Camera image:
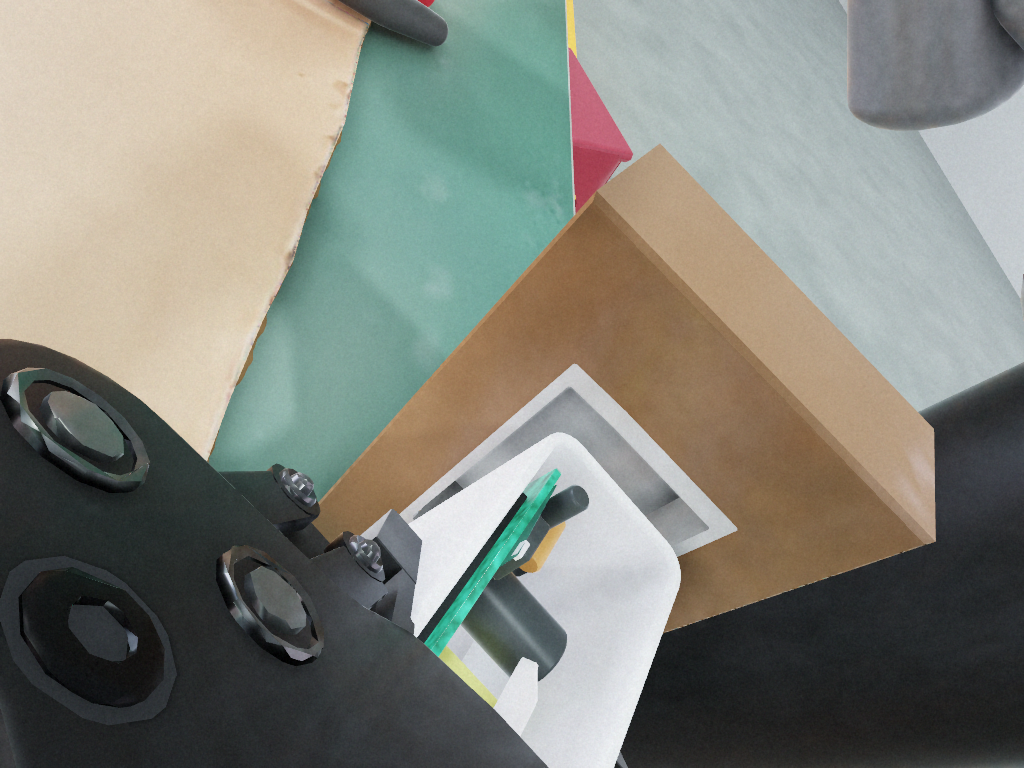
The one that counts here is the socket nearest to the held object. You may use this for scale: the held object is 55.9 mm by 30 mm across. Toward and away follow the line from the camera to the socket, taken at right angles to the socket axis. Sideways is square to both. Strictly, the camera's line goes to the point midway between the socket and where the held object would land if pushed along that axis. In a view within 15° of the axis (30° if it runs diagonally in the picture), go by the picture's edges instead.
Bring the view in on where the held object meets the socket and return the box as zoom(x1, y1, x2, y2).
zoom(270, 200, 830, 760)
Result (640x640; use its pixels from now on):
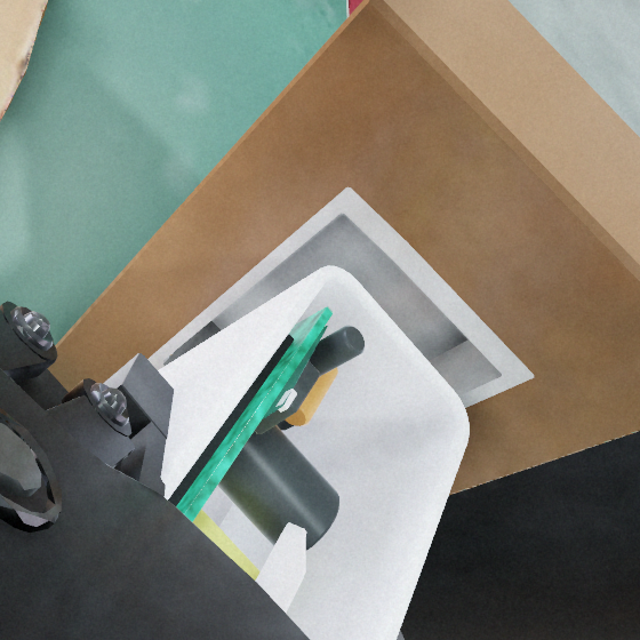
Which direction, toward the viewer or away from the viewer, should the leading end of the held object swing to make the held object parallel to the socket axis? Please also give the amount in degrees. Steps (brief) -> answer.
Leading end at (281, 394)
20 mm back along its center line: (215, 492)
If it were straight, that would be at (213, 493)
The difference has a component of 1.6 px toward the viewer
At about 3.61 px/mm, that's 1.6 / 3.61 = 0.4 mm
Its rear end leans asin(0.4 / 20) = 1° that way, so its leading end points away from the viewer
Final answer: toward, 1°
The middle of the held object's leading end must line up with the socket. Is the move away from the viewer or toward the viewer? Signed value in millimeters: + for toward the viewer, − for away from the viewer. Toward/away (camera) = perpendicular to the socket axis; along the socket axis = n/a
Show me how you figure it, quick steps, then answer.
Leading end at (281, 394), socket at (305, 367)
Gap along the axis ≈ 4.7 mm
Pushed straight in, it lands at (294, 375)
Its miss has a component of 12.2 px away from the viewer
Scale that way ≈ 3.92 px/mm
Offset = 12.2 / 3.92 = 3.1 mm
Final answer: 3.1
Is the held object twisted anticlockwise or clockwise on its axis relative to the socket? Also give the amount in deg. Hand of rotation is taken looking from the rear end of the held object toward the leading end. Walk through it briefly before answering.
Across its leading end, its midline runs from (223, 331) to (337, 456)
Matched to the socket, that would run from (220, 334) to (341, 455)
So it's rolled about 4° clockwise
Final answer: clockwise, 4°
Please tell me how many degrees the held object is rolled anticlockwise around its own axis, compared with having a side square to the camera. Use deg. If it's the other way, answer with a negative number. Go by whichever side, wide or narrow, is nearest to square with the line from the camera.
-20
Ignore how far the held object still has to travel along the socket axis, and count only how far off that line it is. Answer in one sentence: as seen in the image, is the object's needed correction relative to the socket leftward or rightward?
Its needed correction is rightward.
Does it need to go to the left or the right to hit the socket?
right
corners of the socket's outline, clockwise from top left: (160, 363), (343, 210), (505, 374), (277, 479)
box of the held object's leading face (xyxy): [139, 258, 472, 491]
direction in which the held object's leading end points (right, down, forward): [0.45, -0.49, 0.75]
